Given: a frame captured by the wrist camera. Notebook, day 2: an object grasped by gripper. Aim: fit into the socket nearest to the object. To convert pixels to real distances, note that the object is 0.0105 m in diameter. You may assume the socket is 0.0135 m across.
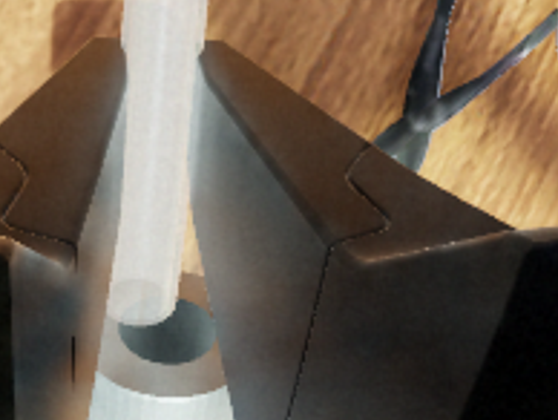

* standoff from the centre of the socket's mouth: 2.3 mm
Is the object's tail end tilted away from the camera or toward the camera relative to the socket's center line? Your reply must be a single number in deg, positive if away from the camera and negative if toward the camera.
0
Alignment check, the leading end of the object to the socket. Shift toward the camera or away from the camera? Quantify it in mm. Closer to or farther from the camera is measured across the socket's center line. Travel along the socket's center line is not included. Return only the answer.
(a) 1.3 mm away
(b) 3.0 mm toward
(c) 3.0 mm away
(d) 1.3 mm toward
b
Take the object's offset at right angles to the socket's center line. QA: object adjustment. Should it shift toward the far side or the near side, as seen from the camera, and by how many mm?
Near side, 3.0 mm
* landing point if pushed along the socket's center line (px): (136, 310)
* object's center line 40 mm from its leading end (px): (161, 51)
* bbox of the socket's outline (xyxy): [118, 296, 216, 364]
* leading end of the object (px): (137, 299)
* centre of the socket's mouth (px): (167, 329)
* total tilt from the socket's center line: 0°
